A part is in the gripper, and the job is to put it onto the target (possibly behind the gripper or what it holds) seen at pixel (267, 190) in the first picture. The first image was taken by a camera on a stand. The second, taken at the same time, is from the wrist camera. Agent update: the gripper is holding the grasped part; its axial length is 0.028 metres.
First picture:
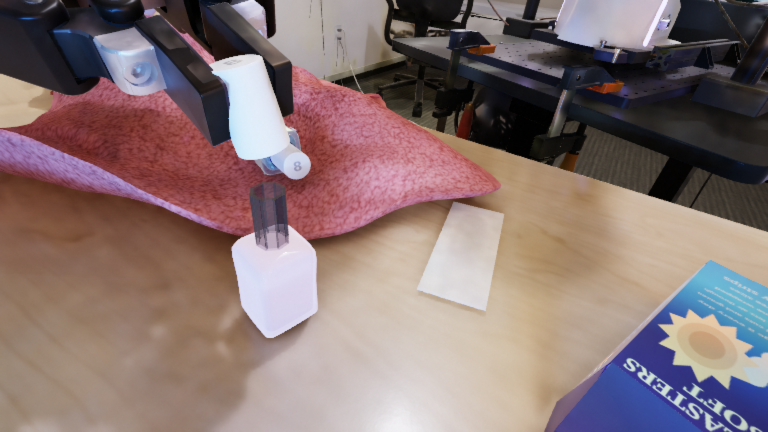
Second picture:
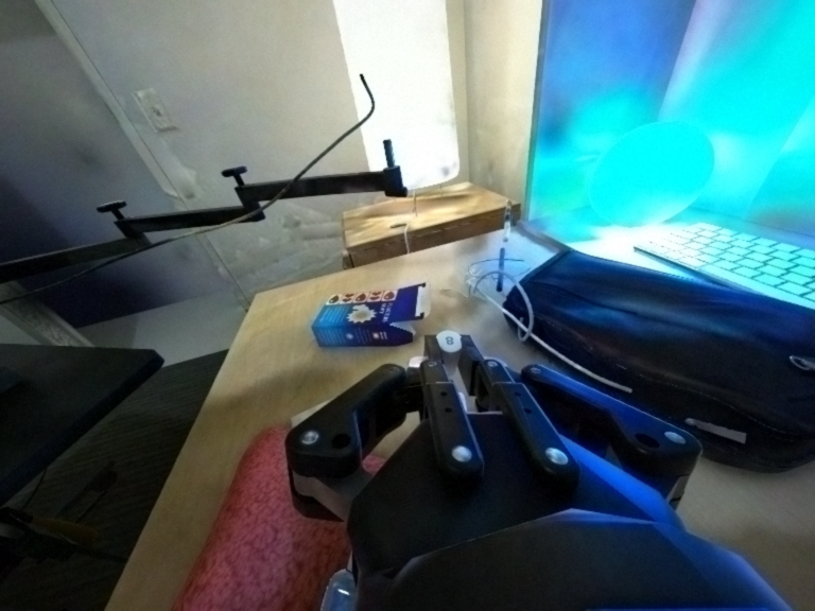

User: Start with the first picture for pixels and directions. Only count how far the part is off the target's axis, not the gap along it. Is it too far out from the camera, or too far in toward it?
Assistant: Too far in toward the camera, 3 mm.
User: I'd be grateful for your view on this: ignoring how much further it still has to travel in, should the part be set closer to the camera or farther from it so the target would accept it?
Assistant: farther
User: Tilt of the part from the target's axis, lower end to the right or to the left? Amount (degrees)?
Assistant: 13.2° right
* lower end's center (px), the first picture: [264, 146]
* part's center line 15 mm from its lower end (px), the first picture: [247, 103]
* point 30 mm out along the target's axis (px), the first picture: [259, 111]
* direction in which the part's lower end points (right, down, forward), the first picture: [0.14, 0.79, 0.60]
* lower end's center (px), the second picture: [444, 365]
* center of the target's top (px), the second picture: [445, 385]
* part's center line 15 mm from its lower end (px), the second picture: [447, 352]
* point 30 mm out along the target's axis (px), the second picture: [442, 357]
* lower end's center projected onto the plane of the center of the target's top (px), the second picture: [446, 382]
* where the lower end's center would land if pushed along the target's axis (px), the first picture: [269, 194]
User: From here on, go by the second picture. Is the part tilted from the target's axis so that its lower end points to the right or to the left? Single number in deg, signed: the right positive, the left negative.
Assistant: -10.8
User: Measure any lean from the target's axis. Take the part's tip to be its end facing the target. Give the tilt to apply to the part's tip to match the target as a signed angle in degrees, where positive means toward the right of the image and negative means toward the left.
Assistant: +10.8°
